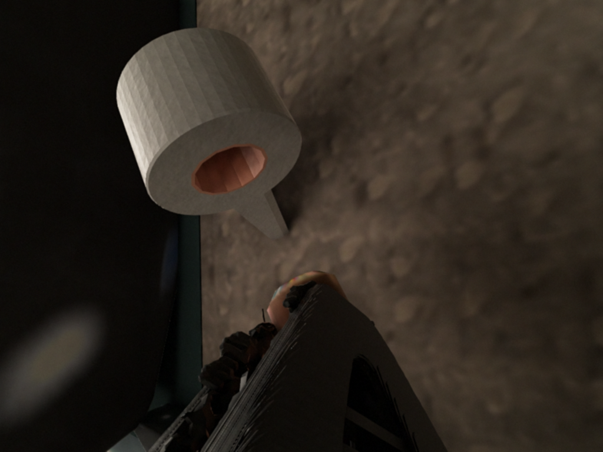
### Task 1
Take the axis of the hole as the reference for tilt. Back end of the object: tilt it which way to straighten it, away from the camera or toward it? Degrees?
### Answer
Away from the camera, 5°
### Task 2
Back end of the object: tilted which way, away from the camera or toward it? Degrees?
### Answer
Toward the camera, 5°
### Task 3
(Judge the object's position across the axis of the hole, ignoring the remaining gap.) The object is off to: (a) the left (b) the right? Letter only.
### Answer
b
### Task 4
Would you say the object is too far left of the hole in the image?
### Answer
No
